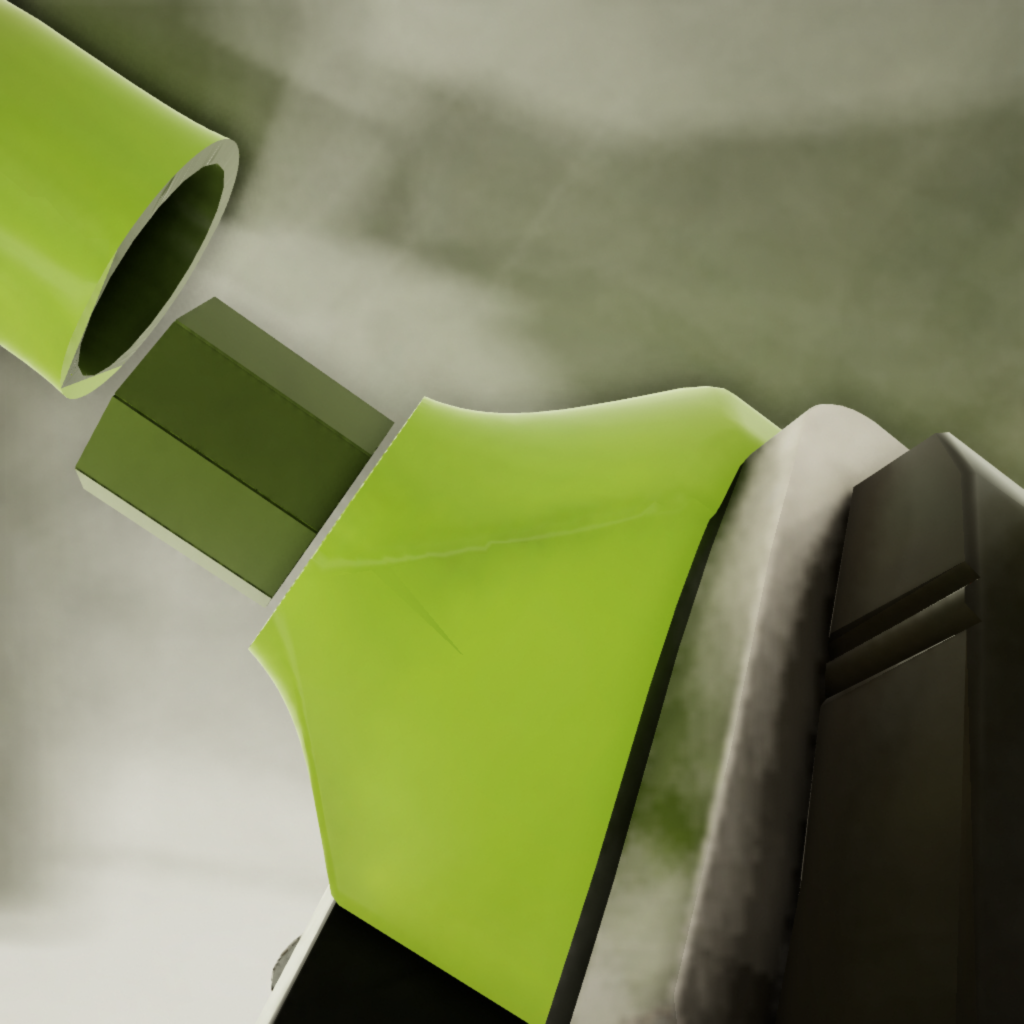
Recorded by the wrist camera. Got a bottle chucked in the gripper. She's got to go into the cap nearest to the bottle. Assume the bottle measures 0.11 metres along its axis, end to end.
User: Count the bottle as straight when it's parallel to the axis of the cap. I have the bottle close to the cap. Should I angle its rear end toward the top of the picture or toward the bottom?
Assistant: Top

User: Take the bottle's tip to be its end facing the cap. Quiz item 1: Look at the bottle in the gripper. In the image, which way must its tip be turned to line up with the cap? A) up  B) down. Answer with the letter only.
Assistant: B

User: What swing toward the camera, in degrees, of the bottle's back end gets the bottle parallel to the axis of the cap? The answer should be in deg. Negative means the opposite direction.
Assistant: -1.4

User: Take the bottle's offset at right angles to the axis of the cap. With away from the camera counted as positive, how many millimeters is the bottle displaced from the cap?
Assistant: -2 mm

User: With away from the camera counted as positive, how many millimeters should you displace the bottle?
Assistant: 2 mm
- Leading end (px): [148, 392]
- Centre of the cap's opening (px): [153, 271]
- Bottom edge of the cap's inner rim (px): [83, 376]
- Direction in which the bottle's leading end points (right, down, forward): [-0.81, -0.57, -0.14]

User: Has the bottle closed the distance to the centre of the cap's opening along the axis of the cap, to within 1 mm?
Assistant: No
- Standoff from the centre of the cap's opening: 4 mm
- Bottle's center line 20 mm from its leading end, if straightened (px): [415, 562]
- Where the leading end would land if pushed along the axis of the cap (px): [87, 353]
